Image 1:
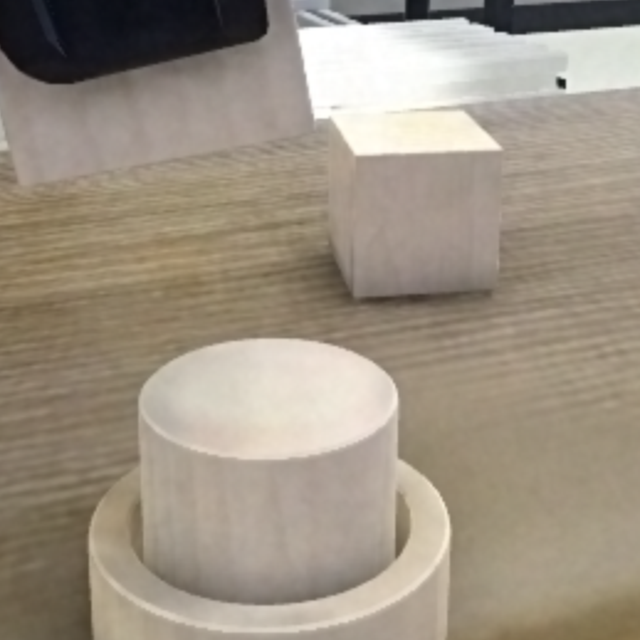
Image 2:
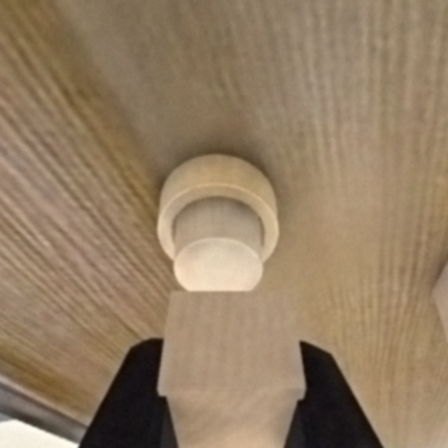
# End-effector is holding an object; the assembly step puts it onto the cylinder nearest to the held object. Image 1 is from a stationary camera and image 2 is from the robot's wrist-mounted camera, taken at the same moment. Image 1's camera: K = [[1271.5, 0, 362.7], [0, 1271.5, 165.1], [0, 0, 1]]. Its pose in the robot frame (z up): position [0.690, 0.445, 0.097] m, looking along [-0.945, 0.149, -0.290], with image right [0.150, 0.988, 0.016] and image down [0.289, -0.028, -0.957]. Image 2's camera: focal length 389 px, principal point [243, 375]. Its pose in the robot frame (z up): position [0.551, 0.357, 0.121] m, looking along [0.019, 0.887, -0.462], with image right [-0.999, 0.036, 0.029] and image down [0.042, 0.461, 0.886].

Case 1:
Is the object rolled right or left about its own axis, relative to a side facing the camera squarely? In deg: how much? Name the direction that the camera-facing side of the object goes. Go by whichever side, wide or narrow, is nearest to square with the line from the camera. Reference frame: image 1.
Left, 6 degrees
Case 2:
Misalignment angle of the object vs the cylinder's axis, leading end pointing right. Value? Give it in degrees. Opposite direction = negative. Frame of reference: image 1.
10
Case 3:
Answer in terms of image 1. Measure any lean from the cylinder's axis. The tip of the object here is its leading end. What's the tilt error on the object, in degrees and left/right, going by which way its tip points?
10° right
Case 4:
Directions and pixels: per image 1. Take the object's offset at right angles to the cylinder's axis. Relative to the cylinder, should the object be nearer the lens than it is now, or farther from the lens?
Nearer
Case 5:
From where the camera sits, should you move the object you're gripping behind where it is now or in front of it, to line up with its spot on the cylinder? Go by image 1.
In front
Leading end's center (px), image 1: [176, 122]
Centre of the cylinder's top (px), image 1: [269, 389]
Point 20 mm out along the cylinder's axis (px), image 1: [268, 222]
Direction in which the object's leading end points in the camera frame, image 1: [0.16, 0.94, 0.31]
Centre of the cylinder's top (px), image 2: [218, 272]
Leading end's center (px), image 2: [231, 333]
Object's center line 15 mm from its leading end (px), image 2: [231, 376]
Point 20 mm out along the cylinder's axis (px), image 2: [218, 322]
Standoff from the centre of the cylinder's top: 30 mm
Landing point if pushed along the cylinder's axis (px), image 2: [230, 250]
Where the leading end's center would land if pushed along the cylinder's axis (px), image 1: [183, 376]
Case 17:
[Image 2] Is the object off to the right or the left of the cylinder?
It's off to the right.
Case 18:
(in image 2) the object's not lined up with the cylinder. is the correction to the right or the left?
to the left
